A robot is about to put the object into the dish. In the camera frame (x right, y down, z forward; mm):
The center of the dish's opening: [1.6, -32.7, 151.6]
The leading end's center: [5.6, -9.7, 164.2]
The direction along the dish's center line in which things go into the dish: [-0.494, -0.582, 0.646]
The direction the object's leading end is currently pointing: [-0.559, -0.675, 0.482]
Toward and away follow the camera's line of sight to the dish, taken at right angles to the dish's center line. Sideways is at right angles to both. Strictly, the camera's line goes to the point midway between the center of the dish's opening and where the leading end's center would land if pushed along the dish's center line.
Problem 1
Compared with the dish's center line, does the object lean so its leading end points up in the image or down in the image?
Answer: Up
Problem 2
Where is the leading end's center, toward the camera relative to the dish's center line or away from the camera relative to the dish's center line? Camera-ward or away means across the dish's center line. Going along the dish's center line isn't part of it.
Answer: Away
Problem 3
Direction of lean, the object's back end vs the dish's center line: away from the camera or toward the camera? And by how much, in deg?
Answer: Away, 11 degrees
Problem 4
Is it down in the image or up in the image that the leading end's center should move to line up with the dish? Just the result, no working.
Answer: Up
